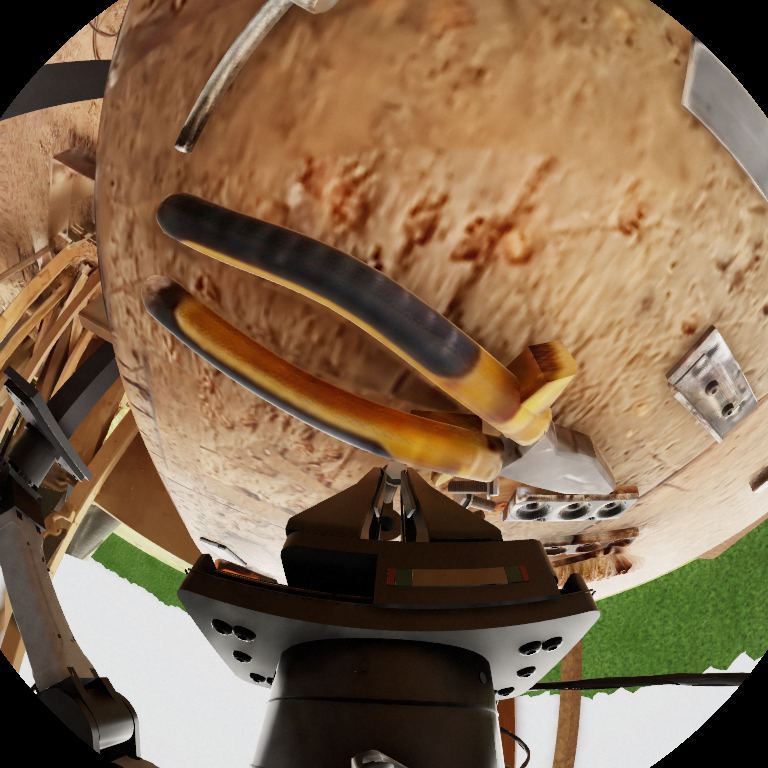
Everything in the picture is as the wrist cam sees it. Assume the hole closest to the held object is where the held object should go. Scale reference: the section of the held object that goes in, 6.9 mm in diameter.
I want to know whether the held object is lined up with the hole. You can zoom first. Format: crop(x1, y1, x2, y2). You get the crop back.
crop(330, 440, 430, 540)
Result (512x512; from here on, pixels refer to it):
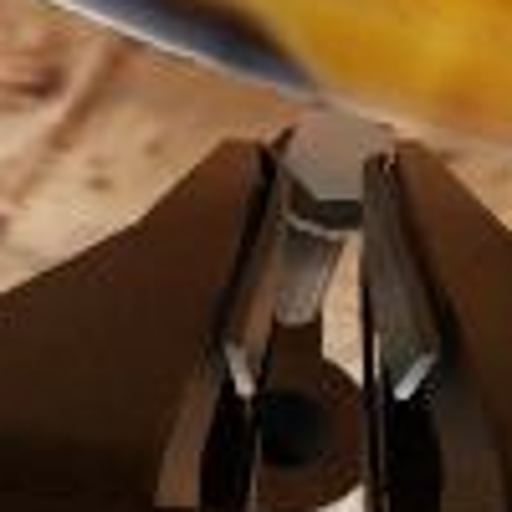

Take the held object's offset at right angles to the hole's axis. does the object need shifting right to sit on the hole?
yes

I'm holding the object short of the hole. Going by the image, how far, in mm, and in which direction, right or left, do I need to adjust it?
4.1 mm, right

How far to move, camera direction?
12.5 mm toward the camera.

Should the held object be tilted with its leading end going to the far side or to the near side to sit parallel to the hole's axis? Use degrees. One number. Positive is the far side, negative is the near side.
8

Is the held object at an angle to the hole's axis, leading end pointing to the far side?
No

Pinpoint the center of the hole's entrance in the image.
(284, 428)

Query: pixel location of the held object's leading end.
(288, 300)

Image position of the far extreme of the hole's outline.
(297, 393)

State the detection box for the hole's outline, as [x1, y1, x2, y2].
[243, 391, 325, 466]

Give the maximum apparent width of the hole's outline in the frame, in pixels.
84

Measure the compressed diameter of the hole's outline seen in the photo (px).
74

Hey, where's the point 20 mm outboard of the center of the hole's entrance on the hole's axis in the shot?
(316, 348)

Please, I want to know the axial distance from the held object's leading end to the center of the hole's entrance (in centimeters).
0.33

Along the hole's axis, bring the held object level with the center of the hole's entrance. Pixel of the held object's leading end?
(284, 313)
